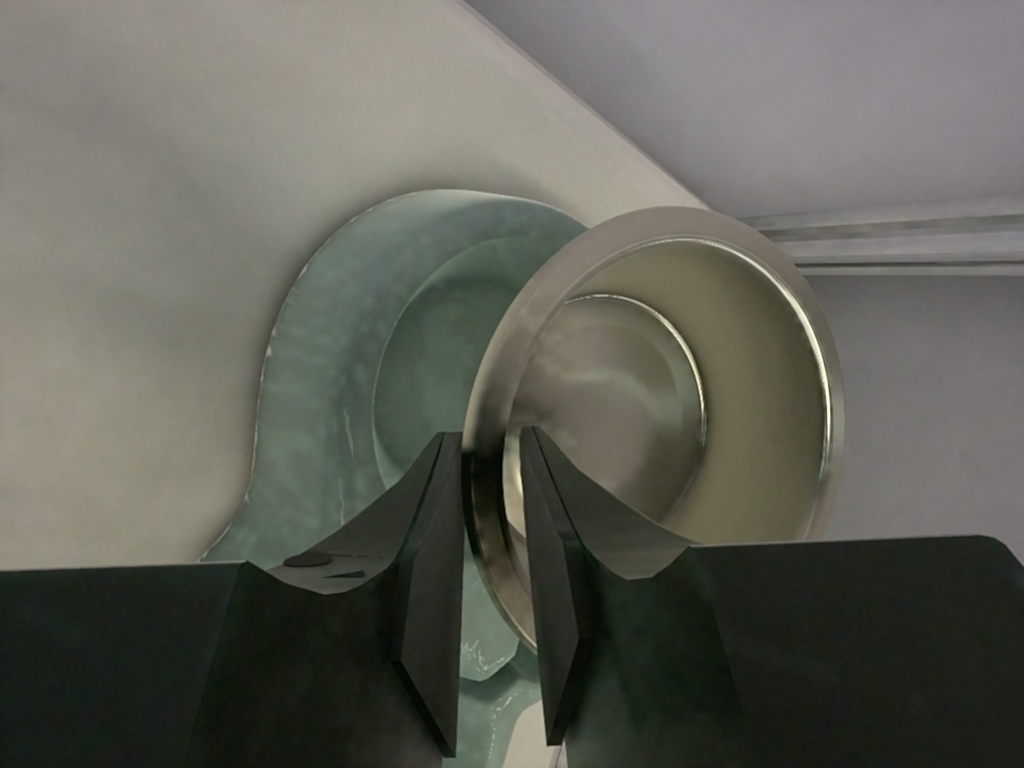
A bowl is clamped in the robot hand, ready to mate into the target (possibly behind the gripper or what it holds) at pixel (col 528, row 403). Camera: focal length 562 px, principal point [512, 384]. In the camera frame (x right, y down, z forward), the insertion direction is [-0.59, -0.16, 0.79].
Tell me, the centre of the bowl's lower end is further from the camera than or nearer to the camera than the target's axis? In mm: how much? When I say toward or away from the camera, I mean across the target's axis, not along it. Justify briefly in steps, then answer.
Leading end at [601, 430], target at [528, 403]
Gap along the axis ≈ 29.9 mm
Pushed straight in, it lands at [546, 413]
Its miss has a component of 19.1 px further from the camera
Scale that way ≈ 1.99 px/mm
Offset = 19.1 / 1.99 = 9.6 mm
Answer: further, 9.6 mm

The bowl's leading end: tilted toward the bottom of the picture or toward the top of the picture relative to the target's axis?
down

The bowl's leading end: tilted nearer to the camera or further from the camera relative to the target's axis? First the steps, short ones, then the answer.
Leading end at [601, 430]
30 mm back along its center line: [658, 444]
If it were straight, that would be at [671, 452]
The difference has a component of 12.7 px nearer to the camera
At about 2.06 px/mm, that's 12.7 / 2.06 = 6.2 mm
Its back end leans asin(6.2 / 30) = 12° that way, so its leading end points further from the camera
Answer: further
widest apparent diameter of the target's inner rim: 337 px
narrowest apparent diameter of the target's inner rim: 260 px
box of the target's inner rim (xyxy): [371, 233, 641, 564]
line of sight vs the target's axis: 40°
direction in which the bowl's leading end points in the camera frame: [-0.43, -0.07, 0.90]
